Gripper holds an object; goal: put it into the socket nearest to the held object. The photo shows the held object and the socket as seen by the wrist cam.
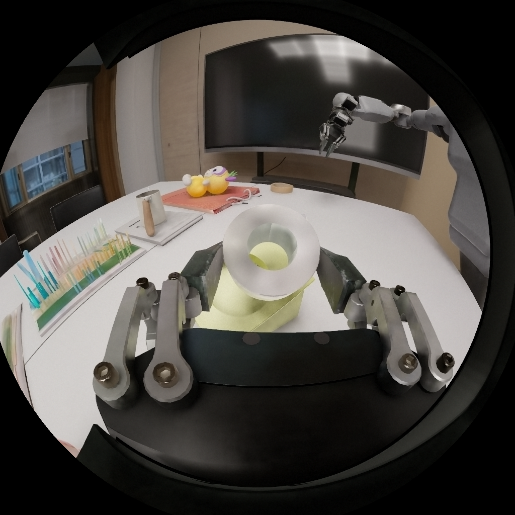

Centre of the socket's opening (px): (238, 282)
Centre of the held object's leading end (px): (268, 260)
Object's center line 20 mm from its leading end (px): (270, 252)
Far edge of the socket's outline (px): (239, 251)
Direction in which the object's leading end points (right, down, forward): [-0.03, 0.30, 0.95]
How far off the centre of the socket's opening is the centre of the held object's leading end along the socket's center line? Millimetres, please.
Can't tell exactly at this size: probably 27 to 45 mm. A closer look would settle it.
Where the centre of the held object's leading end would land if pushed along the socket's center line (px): (265, 274)
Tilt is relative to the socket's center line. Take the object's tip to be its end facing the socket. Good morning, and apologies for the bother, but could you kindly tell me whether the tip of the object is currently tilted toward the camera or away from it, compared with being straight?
Away
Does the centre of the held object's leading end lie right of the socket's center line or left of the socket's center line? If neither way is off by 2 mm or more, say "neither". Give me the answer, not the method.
Right
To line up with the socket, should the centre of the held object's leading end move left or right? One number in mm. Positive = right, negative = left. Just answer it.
-25
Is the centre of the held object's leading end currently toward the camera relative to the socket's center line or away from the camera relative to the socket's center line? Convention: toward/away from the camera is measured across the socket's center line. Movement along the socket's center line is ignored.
Away
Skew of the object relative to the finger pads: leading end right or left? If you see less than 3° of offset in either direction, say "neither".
neither
